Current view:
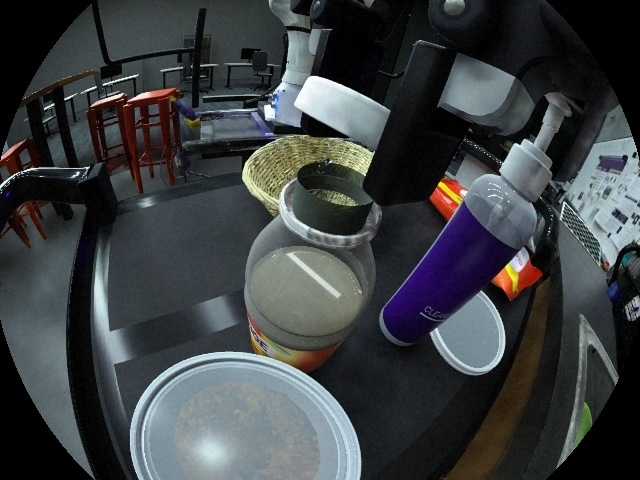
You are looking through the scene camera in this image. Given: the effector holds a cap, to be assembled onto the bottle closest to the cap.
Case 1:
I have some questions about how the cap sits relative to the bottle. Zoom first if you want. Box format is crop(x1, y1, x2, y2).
crop(260, 60, 490, 290)
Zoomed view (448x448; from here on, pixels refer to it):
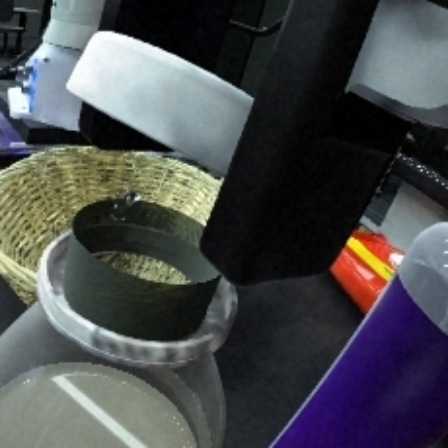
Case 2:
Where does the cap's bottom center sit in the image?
(178, 139)
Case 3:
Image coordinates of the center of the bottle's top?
(144, 273)
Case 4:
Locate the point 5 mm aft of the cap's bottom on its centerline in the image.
(195, 109)
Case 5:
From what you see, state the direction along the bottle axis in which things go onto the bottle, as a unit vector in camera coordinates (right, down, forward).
[-0.20, 0.70, 0.69]
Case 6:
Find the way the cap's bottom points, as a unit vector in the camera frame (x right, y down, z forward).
[-0.43, 0.73, 0.53]
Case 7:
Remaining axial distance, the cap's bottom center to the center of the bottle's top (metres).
0.024 m
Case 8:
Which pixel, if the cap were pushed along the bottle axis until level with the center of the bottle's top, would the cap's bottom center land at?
(139, 273)
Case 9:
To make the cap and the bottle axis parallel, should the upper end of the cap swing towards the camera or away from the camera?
towards
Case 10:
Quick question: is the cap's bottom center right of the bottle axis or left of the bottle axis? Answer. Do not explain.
left
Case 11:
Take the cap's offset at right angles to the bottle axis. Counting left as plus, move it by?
-1 mm
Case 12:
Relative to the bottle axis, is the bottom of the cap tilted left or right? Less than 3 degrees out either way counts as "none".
left
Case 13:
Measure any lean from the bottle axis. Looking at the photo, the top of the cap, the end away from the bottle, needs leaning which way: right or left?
left
